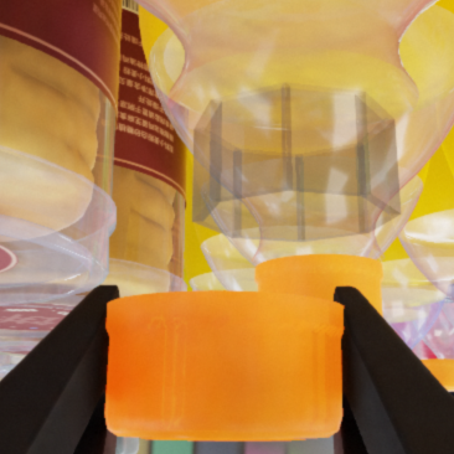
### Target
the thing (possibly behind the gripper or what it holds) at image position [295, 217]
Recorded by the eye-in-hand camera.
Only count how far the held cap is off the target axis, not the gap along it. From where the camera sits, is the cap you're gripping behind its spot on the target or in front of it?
Behind
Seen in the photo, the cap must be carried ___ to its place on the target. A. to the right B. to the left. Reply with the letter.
A
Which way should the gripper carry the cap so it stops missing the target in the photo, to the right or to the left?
It should carry it to the right.
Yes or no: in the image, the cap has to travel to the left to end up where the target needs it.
No
